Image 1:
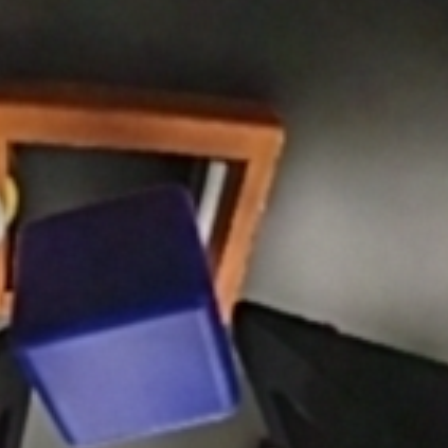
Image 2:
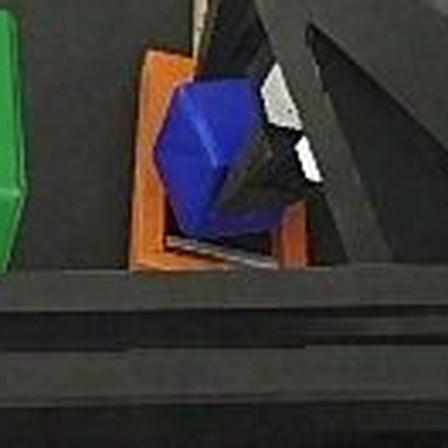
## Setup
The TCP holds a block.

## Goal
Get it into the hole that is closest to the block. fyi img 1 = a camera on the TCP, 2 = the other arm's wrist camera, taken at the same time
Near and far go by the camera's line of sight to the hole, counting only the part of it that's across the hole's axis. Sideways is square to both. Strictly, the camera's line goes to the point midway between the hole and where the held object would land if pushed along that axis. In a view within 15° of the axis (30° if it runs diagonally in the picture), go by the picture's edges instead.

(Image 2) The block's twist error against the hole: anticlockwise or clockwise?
The twist error is anticlockwise.
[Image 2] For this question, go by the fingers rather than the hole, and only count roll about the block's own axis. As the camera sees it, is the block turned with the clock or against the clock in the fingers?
against
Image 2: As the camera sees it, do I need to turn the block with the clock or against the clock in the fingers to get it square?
with
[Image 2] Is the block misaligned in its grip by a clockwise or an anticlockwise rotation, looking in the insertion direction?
Anticlockwise
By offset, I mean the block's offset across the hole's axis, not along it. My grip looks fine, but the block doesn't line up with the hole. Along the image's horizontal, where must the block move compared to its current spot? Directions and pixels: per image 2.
To the right of it.
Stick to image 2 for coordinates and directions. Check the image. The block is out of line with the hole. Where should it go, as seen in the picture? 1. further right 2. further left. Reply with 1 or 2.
1
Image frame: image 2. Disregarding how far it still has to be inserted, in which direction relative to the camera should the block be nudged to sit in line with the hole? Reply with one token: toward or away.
away
